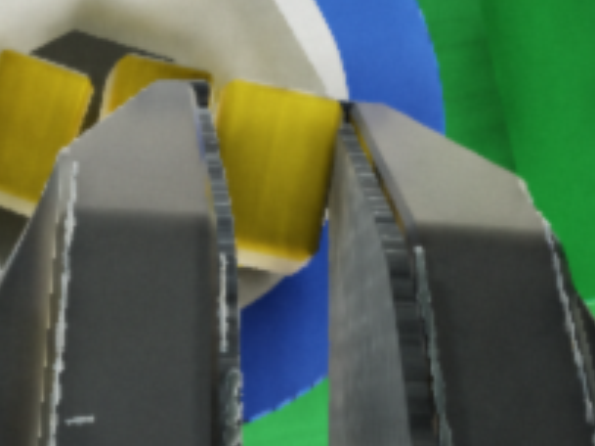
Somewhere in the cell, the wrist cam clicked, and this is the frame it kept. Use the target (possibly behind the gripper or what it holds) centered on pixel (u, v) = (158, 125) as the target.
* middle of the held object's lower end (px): (260, 188)
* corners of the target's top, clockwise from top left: (119, 46), (221, 67), (197, 206), (94, 185)
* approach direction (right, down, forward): [-0.15, 0.21, 0.97]
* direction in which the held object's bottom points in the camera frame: [-0.02, 0.23, 0.97]
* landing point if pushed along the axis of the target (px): (215, 220)
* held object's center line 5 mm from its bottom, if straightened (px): (277, 176)

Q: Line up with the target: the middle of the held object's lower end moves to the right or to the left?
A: left

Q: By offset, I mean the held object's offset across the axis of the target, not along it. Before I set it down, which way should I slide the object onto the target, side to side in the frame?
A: Left

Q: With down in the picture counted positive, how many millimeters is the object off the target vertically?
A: 7.2 mm

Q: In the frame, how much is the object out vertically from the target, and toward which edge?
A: 7.2 mm, toward the bottom edge

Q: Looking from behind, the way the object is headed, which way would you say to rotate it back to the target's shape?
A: Counterclockwise.

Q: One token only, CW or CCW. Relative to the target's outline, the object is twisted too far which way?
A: CW

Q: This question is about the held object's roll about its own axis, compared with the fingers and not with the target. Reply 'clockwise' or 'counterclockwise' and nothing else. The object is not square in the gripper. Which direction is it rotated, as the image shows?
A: clockwise

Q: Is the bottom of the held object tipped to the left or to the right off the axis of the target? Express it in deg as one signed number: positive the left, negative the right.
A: -8

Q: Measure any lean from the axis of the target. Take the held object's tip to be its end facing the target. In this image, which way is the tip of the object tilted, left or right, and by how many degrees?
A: Right, 8 degrees

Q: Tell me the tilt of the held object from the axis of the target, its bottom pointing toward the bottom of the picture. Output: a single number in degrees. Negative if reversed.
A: 1
